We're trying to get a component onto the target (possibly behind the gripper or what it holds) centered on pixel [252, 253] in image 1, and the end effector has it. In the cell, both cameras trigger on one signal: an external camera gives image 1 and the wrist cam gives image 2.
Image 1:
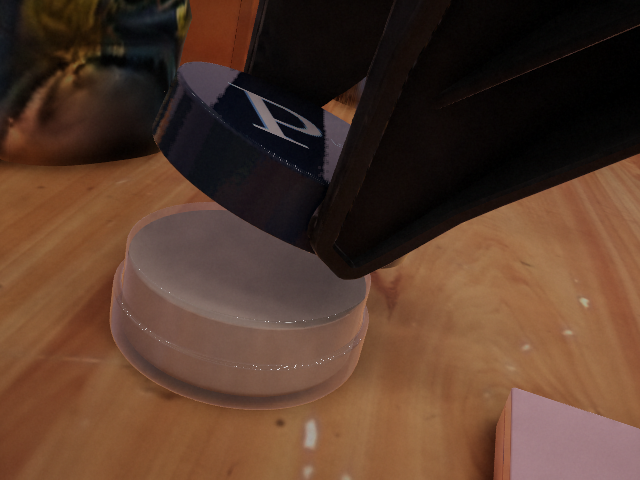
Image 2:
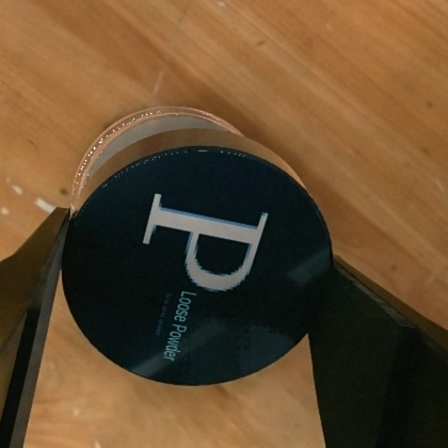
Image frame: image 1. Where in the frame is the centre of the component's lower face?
(284, 185)

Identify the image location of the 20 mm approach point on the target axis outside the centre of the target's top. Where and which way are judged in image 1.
(268, 174)

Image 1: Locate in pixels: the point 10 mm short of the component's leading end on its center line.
(305, 148)

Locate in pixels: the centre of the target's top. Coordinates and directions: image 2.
(179, 215)

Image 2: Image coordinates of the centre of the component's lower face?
(192, 247)

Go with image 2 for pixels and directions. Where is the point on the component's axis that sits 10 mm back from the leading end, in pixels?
(196, 267)

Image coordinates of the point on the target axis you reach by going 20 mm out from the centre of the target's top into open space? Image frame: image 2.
(192, 229)

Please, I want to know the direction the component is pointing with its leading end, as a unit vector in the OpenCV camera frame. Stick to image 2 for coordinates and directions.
[-0.01, -0.32, 0.95]

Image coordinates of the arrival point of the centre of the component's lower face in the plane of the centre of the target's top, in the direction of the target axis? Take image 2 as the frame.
(181, 233)

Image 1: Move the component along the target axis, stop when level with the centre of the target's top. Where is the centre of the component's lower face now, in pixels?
(271, 251)

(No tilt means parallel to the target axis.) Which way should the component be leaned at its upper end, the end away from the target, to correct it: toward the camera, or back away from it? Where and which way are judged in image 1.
Toward the camera

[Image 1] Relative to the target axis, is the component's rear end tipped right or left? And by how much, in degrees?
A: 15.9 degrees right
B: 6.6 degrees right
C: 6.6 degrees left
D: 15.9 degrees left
A

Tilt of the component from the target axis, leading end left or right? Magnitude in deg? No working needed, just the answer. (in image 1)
left, 15.9 degrees

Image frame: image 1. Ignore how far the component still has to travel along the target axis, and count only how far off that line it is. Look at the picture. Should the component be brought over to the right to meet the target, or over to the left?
left

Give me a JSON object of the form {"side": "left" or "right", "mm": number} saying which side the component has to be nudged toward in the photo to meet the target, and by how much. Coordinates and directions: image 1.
{"side": "left", "mm": 4.2}

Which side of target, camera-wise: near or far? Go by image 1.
Far.

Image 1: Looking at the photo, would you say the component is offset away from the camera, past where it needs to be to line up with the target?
Yes

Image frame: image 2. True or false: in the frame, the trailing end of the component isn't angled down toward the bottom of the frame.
False
